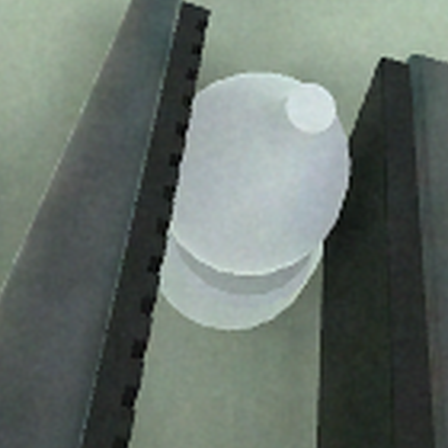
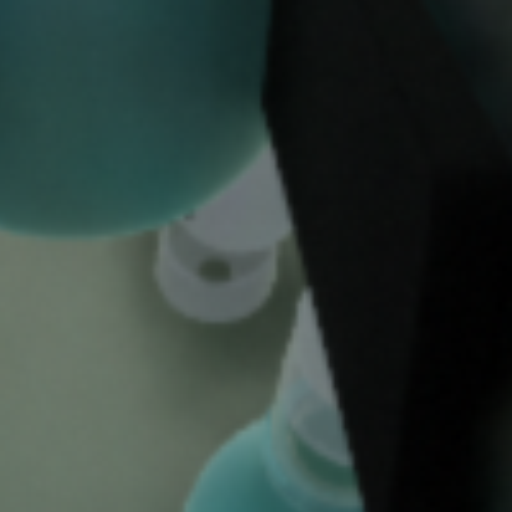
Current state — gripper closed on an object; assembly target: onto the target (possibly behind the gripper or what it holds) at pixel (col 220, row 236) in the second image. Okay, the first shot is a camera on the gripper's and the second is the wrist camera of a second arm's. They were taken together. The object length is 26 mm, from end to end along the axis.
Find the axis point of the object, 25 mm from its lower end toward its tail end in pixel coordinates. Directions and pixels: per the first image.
(308, 111)
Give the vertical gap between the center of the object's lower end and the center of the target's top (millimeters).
11 mm
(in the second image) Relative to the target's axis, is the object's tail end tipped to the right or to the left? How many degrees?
Left, 4.0°
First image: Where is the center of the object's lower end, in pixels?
(244, 180)
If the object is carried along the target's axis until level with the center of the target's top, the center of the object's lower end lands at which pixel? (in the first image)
(227, 208)
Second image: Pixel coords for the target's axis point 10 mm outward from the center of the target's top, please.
(225, 202)
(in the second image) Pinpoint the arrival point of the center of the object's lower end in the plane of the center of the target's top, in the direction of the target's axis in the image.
(233, 238)
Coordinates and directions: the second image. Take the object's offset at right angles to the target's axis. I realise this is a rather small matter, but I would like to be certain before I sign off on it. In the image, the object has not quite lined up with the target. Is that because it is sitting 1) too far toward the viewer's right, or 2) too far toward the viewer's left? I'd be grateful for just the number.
1
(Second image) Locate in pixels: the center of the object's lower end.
(238, 202)
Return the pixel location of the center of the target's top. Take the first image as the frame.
(244, 217)
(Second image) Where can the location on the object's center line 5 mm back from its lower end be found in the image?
(239, 183)
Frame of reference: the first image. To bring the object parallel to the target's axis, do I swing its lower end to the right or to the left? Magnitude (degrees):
Right, 3.2°
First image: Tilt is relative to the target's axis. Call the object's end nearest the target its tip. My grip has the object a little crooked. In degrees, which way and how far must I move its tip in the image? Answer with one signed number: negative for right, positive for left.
-3.2°
